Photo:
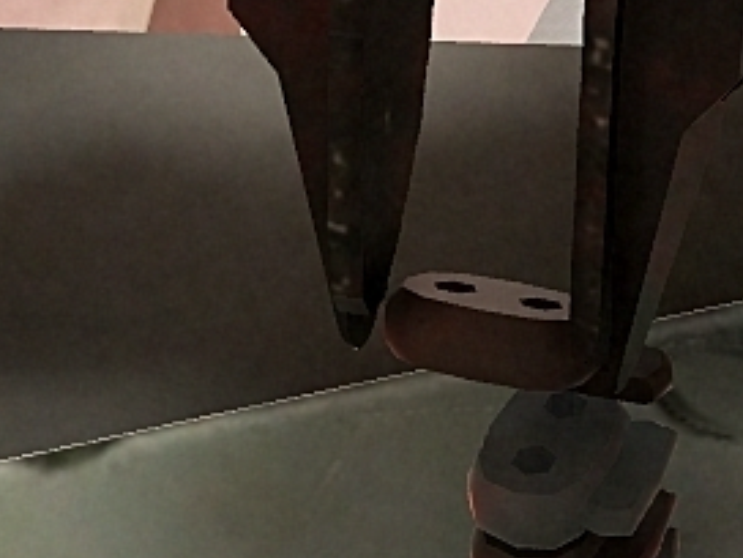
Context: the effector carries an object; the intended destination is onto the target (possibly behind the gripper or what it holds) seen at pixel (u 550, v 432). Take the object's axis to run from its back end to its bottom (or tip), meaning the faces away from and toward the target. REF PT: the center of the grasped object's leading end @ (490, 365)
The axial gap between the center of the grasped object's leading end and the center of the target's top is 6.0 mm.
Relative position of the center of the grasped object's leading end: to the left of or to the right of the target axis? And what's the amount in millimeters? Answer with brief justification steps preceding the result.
Bottom at (490, 365), target at (550, 432)
Gap along the axis ≈ 6.0 mm
Pushed straight on, it lands at (493, 411)
Its miss has a component of 55.0 px to the left
Scale that way ≈ 9.98 px/mm
Offset = 55.0 / 9.98 = 5.5 mm
=> left, 5.5 mm
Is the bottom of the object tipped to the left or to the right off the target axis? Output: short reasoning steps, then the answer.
Bottom at (490, 365)
10 mm back along its center line: (500, 267)
If it were straight, that would be at (485, 284)
The difference has a component of 15.5 px to the right
At about 10.3 px/mm, that's 15.5 / 10.3 = 1.5 mm
Its back end leans asin(1.5 / 10) = 9° that way, so its bottom points to the left
=> left
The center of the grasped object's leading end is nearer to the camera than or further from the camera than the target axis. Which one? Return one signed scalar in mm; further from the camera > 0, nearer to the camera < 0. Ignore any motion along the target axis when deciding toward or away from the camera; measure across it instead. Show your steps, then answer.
Bottom at (490, 365), target at (550, 432)
Gap along the axis ≈ 6.0 mm
Pushed straight on, it lands at (493, 411)
Its miss has a component of 23.4 px further from the camera
Scale that way ≈ 6.43 px/mm
Offset = 23.4 / 6.43 = 3.6 mm
=> 3.6
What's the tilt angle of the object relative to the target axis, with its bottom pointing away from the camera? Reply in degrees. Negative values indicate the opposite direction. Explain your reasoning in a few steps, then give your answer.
If it were straight, the object would be seen about 51° from end-on
It's seen about 73° from end-on
Its back end leans 73 - 51 = 22° further from the camera, so its bottom points nearer to the camera
=> -22
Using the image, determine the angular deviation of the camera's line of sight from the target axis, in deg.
50°
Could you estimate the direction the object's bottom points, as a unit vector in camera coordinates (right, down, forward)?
[-0.11, 0.95, 0.31]
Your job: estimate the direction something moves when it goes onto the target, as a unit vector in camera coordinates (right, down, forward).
[0.01, 0.77, 0.64]
